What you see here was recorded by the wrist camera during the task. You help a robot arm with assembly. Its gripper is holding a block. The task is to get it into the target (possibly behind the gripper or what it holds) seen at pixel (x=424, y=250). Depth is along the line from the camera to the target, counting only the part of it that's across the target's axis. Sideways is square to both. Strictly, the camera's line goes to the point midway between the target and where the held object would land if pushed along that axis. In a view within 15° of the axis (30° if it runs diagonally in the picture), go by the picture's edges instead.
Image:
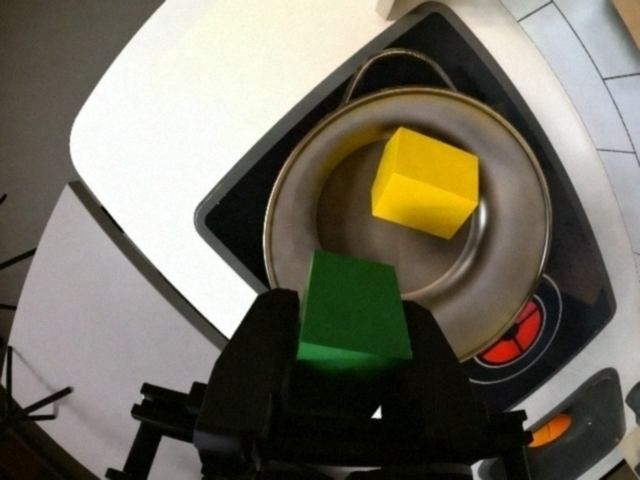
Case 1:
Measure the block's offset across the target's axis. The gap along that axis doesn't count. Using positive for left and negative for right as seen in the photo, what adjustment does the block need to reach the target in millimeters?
-35 mm
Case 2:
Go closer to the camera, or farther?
Closer.
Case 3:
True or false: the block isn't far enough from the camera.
False
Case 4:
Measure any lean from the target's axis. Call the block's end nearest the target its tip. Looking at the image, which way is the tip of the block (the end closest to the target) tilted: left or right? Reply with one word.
right
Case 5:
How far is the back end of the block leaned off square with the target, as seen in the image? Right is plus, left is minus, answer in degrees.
-8°
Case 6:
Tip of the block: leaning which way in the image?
Right
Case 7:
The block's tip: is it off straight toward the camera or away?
Toward, by 13°.
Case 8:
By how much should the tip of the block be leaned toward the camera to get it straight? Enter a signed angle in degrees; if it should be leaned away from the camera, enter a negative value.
-13°
